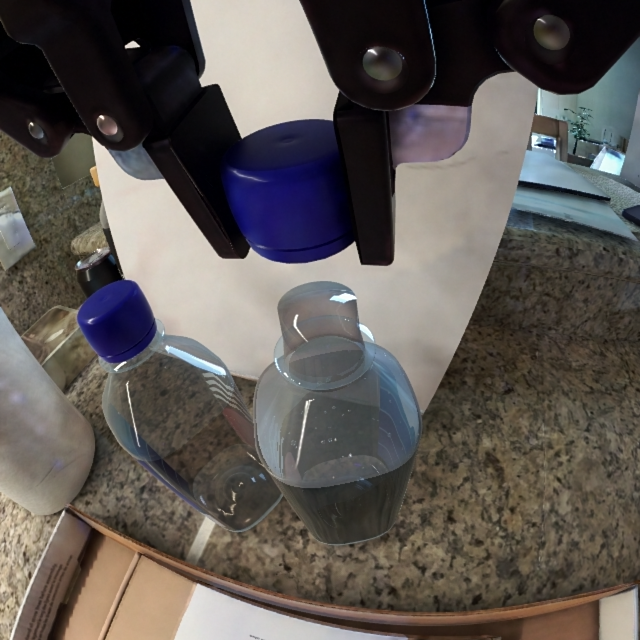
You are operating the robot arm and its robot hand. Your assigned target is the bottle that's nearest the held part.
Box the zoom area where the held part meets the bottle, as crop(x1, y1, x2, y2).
crop(140, 70, 520, 450)
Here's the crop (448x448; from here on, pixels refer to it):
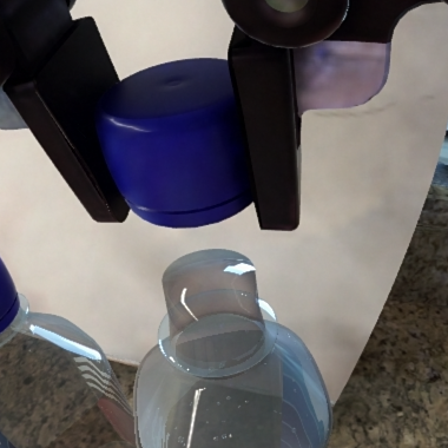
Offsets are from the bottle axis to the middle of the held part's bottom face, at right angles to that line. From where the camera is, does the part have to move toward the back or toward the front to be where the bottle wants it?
back
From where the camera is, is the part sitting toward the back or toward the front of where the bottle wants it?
front
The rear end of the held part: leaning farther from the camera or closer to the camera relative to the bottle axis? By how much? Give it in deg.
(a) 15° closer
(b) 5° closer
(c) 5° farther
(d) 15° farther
a
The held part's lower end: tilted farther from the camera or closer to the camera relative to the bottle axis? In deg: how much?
15° farther
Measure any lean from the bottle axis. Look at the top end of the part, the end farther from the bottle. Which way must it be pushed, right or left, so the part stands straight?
Right
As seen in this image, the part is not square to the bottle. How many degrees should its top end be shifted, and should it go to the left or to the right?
2 degrees, to the right
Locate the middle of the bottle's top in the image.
(208, 273)
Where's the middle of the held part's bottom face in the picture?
(195, 181)
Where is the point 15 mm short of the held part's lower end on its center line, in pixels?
(181, 116)
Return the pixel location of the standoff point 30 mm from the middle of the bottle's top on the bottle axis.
(188, 154)
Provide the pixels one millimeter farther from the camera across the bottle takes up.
2.4
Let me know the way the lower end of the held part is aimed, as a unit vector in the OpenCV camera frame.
[0.14, 0.57, 0.81]
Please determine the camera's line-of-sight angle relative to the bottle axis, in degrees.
55
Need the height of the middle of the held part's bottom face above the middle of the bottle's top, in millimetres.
25.0
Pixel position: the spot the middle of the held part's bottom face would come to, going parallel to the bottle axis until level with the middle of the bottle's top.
(211, 279)
